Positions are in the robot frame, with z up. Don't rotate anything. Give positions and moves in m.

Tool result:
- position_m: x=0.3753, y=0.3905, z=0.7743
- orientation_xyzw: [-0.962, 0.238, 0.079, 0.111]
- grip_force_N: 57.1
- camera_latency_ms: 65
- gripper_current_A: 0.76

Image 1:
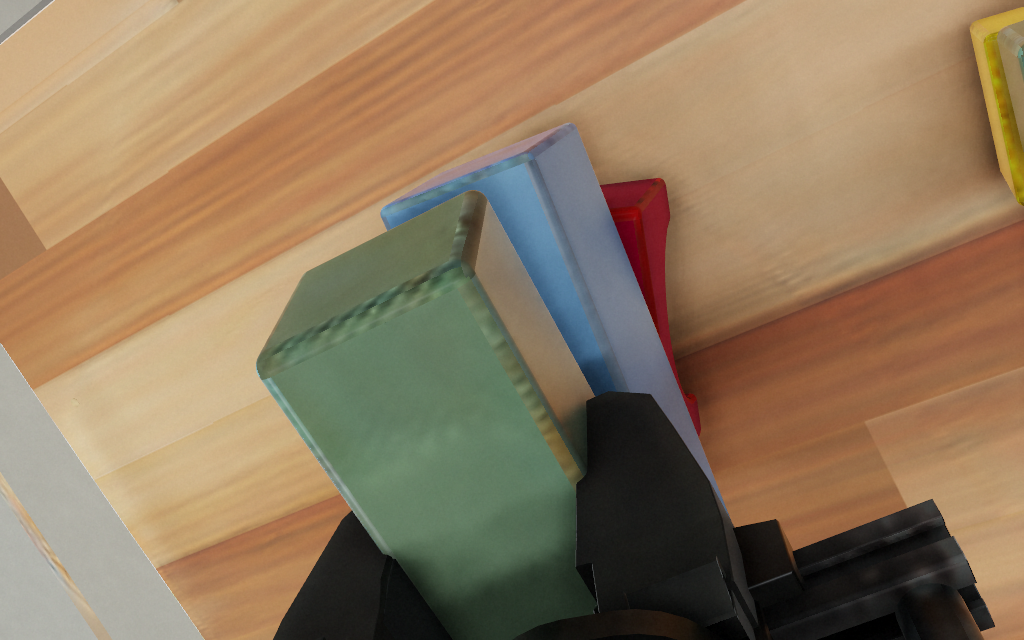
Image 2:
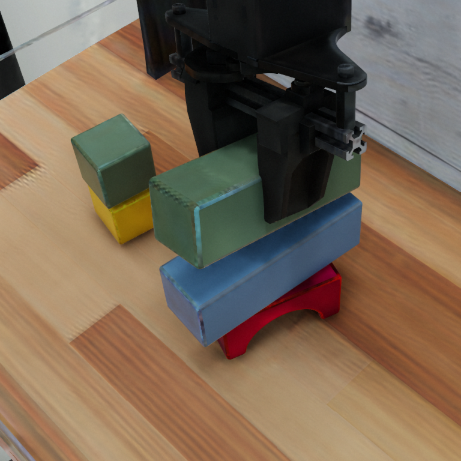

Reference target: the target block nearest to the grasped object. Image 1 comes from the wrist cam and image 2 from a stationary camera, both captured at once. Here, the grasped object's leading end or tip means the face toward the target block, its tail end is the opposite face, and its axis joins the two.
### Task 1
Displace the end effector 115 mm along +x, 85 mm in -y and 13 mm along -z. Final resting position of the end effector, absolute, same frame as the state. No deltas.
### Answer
x=0.4903, y=0.3055, z=0.7613
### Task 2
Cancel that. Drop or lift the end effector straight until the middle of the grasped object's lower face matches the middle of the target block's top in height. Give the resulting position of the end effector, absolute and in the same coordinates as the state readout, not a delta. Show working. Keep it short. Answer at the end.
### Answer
Now at x=0.3753, y=0.3905, z=0.7743
Move by x=0.0000, y=0.0000, z=-0.0135
x: 0.3753 + 0.0000 = 0.3753
y: 0.3905 + 0.0000 = 0.3905
z: 0.7743 - 0.0135 = 0.7608
=> x=0.3753, y=0.3905, z=0.7608
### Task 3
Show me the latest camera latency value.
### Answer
65 ms
